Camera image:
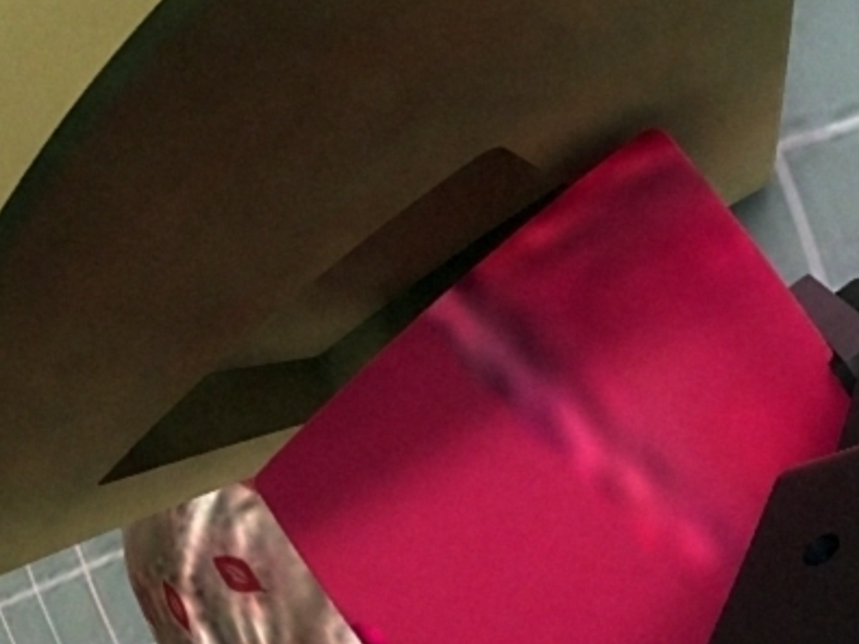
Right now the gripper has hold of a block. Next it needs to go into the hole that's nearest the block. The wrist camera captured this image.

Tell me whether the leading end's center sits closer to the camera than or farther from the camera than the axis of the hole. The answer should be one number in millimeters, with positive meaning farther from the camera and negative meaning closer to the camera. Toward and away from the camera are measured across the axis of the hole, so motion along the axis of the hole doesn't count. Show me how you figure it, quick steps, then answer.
Leading end at [514, 316], hole at [389, 330]
Gap along the axis ≈ 6.9 mm
Pushed straight in, it lands at [494, 280]
Its miss has a component of 9.3 px farther from the camera
Scale that way ≈ 1.38 px/mm
Offset = 9.3 / 1.38 = 6.7 mm
Answer: 6.7
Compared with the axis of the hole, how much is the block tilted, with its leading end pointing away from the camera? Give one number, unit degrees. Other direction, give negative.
4
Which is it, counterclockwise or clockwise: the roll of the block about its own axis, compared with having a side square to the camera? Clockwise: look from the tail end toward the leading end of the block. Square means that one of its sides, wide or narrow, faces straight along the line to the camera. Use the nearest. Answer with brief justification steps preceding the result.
Across its leading end, its midline runs from [370, 439] to [689, 179]
Square to the camera, that would run from [346, 444] to [689, 195]
So it's rolled about 16° counterclockwise
Answer: Counterclockwise
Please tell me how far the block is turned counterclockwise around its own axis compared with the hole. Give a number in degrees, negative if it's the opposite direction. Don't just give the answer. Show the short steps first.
Across its leading end, its midline runs from [370, 439] to [689, 179]
Matched to the hole, that would run from [369, 439] to [690, 179]
So it's rolled about 0°
Answer: 0
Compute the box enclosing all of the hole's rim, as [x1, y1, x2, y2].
[92, 142, 629, 488]
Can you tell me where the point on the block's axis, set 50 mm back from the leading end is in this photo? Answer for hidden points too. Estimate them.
[694, 564]
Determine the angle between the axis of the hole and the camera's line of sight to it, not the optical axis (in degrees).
77°
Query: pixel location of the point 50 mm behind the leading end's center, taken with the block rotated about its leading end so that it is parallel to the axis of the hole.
[665, 578]
